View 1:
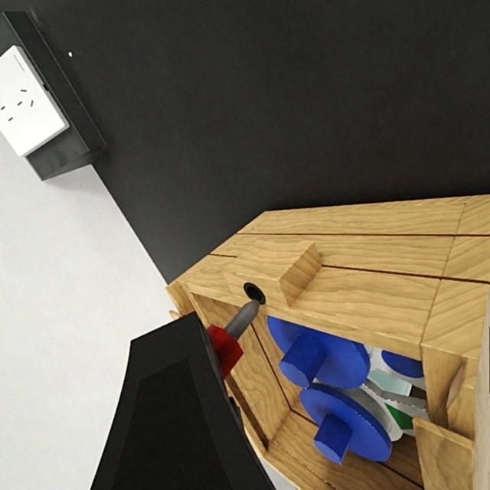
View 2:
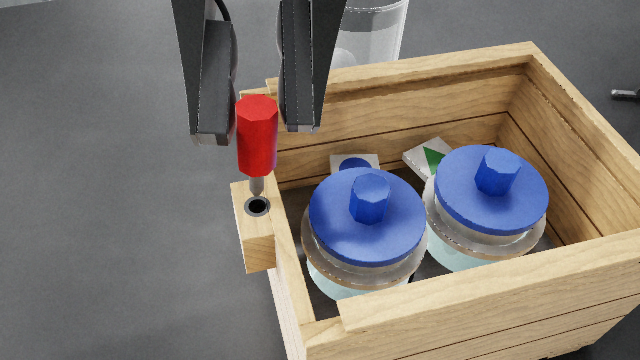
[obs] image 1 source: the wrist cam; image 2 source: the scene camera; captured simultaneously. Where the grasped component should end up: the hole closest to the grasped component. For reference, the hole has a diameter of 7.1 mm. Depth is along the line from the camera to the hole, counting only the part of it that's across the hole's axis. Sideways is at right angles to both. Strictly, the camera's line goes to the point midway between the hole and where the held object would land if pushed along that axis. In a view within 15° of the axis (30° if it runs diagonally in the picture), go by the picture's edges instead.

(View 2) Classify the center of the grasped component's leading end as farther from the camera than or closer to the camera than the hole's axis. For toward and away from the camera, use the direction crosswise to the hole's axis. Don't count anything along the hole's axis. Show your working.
View 2: leading end at [256, 194], hole at [257, 206]
View 1: leading end at [257, 301], hole at [254, 293]
Let g be the gap along the axis, d the offset away from view 2's camera, and s the offset to the right in view 2
s ≈ 0.2 mm
In view 2 it looks 4.9 mm out along the axis: 0.61 g + 0.79 d = 4.9
In view 1 it looks 1.5 mm out along the axis: 0.87 g - 0.35 d + 0.35 s = 1.5
Solving: g = 3.2 mm, d = 3.8 mm
So: Farther

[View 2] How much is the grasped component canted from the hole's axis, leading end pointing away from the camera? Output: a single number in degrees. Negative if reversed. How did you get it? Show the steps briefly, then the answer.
Leading end at [256, 194]
30 mm back along its center line: [256, 140]
If it were straight, that would be at [251, 142]
The difference has a component of 1.3 px farther from the camera
At about 1.95 px/mm, that's 1.3 / 1.95 = 0.7 mm
Its rear end leans asin(0.7 / 30) = 1° that way, so its leading end points closer to the camera
So: -1

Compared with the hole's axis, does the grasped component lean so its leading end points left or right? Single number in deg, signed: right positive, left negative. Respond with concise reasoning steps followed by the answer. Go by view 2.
Leading end at [256, 194]
30 mm back along its center line: [256, 140]
If it were straight, that would be at [251, 142]
The difference has a component of 5.5 px right
At about 2.77 px/mm, that's 5.5 / 2.77 = 2.0 mm
Its rear end leans asin(2.0 / 30) = 4° that way, so its leading end points left
So: -4

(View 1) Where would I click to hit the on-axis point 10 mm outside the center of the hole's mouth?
[237, 310]

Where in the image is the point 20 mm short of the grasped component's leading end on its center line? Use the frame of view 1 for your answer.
[222, 344]

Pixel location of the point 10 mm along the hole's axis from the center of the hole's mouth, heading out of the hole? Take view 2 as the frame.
[255, 190]

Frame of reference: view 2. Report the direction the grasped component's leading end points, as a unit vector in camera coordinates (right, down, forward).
[-0.10, 0.67, 0.74]

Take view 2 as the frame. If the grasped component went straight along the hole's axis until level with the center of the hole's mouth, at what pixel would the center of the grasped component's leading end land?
[257, 199]

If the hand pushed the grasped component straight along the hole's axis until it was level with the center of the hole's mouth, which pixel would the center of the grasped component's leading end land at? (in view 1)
[262, 296]

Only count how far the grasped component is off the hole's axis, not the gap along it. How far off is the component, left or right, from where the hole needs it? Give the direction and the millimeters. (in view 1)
2.8 mm right
